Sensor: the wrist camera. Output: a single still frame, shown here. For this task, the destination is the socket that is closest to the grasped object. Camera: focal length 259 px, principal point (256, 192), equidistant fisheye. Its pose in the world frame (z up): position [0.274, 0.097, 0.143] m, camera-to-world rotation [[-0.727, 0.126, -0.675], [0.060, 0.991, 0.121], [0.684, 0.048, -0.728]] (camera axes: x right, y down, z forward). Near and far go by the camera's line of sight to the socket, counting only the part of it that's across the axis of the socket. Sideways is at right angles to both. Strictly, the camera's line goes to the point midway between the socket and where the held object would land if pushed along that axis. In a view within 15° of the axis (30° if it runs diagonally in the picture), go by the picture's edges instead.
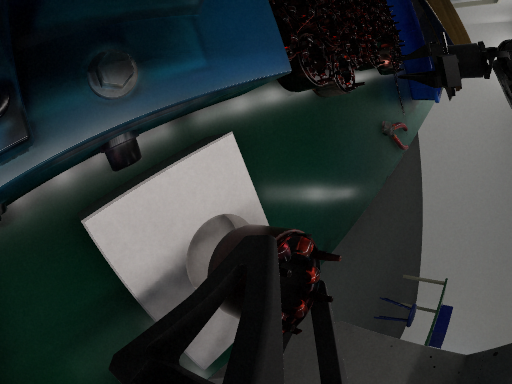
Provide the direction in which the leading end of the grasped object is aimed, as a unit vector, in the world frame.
[0.07, 0.04, -1.00]

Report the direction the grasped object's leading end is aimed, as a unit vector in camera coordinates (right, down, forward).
[-0.73, 0.00, 0.68]

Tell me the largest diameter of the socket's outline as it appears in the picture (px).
86

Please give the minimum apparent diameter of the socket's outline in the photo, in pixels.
68

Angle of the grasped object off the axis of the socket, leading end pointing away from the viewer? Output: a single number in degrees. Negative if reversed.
-2

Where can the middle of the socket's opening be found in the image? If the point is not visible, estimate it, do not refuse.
(225, 257)

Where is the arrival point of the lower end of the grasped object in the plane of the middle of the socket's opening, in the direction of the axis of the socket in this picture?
(223, 261)

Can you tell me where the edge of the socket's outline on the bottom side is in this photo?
(208, 297)

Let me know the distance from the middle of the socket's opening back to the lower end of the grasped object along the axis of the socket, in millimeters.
17

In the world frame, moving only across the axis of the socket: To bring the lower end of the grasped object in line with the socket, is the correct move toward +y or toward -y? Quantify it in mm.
2 mm -y

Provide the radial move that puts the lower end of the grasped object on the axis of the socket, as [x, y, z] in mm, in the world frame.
[-1.4, -2.4, 0.0]

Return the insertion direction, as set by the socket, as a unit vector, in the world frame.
[0.00, 0.00, -1.00]

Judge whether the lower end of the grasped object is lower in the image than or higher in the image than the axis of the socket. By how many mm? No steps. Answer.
3 mm lower

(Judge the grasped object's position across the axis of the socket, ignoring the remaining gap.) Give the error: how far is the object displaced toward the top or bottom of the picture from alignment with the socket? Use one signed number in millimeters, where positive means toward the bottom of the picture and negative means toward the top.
+3 mm

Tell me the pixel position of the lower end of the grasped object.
(243, 270)

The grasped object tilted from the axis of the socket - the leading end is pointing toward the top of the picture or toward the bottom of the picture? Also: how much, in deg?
4° down

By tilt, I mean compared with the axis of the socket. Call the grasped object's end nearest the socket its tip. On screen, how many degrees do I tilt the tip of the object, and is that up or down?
4°, up
